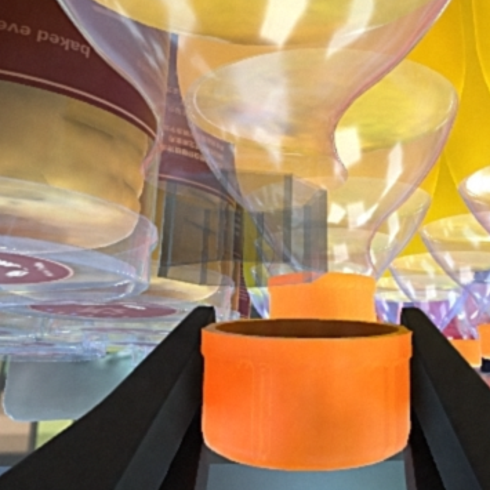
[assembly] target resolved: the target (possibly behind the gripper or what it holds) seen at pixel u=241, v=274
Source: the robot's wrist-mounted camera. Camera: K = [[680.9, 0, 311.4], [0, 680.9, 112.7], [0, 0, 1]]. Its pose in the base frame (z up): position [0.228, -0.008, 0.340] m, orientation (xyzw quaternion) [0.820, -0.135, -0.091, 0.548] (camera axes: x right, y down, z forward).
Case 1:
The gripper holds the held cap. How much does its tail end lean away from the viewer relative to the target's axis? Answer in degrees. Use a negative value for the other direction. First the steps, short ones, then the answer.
If it were straight, the held cap would be seen about 85° from end-on
It's seen about 96° from end-on
Its tail end leans 96 - 85 = 11° away from the viewer, so its leading end points toward the viewer
=> 11

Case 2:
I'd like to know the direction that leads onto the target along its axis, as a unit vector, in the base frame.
[0.00, 0.00, -1.00]

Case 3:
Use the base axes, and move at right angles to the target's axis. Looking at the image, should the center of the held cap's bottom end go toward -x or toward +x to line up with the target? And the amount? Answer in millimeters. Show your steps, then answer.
Move to the right ≈ -10.1 mm, along [0.93, -0.37, 0.00]
Move away from the viewer ≈ -2.6 mm, along [-0.37, -0.93, 0.00]
x: -10.1 × 0.93 + -2.6 × -0.37 = -8.4 mm
=> -x, 8.4 mm

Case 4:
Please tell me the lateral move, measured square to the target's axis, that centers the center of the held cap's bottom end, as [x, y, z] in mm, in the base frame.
[-8.4, 6.2, 0.0]

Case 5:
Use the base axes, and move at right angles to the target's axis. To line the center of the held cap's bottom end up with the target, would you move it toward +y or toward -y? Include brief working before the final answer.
Move to the right ≈ -10.1 mm, along [0.93, -0.37, 0.00]
Move away from the viewer ≈ -2.6 mm, along [-0.37, -0.93, 0.00]
y: -10.1 × -0.37 + -2.6 × -0.93 = 6.2 mm
=> +y

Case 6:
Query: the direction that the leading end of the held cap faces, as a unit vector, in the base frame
[0.07, 0.17, -0.98]

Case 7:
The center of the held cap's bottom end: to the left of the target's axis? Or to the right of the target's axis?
Right
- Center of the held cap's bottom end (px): (307, 327)
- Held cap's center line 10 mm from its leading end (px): (306, 398)
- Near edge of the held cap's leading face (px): (312, 340)
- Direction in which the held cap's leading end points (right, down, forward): [0.01, -0.98, 0.21]
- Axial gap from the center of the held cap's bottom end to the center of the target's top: 7.3 mm
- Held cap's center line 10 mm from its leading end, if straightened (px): (306, 399)
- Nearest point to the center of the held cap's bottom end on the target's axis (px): (239, 325)
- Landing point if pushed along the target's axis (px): (307, 278)
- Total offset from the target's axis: 10.5 mm
